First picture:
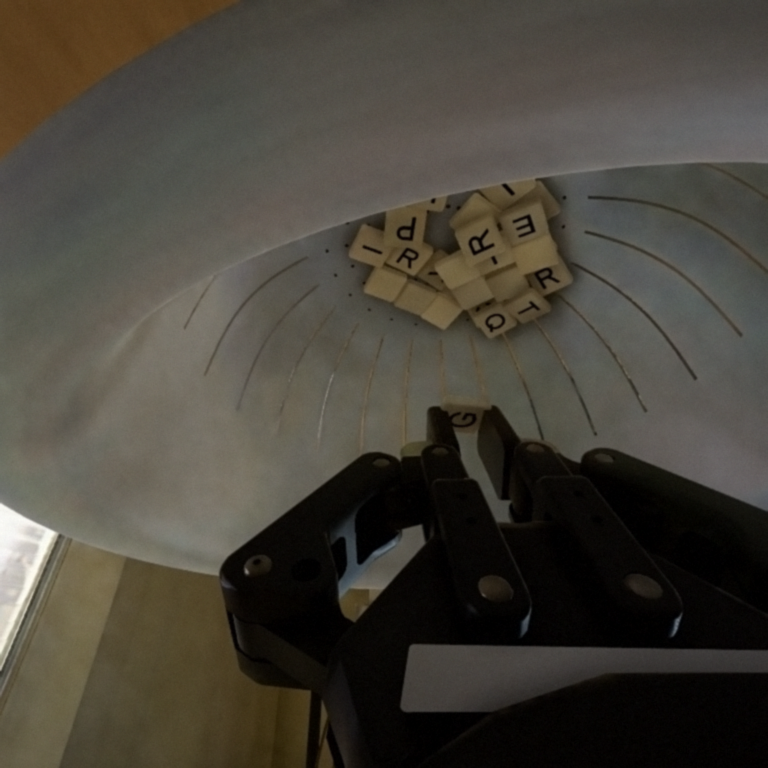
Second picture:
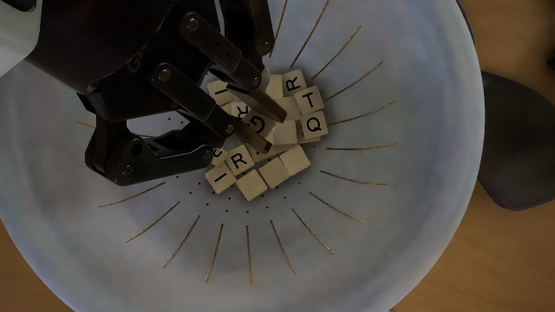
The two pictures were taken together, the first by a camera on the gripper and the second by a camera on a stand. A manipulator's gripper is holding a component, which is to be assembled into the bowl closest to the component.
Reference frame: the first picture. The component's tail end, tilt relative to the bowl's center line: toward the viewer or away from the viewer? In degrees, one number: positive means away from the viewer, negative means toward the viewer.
-6

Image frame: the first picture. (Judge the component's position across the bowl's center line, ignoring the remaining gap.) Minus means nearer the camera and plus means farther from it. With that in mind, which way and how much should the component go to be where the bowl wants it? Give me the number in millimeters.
-11.6 mm

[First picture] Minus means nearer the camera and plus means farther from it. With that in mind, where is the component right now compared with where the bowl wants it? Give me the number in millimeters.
+11.6 mm

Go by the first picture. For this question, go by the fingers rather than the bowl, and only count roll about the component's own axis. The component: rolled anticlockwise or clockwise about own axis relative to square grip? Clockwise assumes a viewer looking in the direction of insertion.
Clockwise

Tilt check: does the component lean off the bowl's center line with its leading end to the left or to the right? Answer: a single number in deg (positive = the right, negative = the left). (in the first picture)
-2
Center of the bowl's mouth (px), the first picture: (459, 368)
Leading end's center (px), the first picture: (460, 410)
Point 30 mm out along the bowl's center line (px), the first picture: (469, 433)
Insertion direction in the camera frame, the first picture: [-0.01, -0.83, 0.56]
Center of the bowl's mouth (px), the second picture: (240, 122)
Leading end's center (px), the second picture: (256, 127)
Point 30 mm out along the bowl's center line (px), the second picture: (239, 114)
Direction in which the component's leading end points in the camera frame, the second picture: [0.04, 0.15, 0.99]
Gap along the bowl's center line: 0.0132 m
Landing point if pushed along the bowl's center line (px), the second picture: (256, 130)
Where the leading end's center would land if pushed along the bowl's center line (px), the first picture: (457, 384)
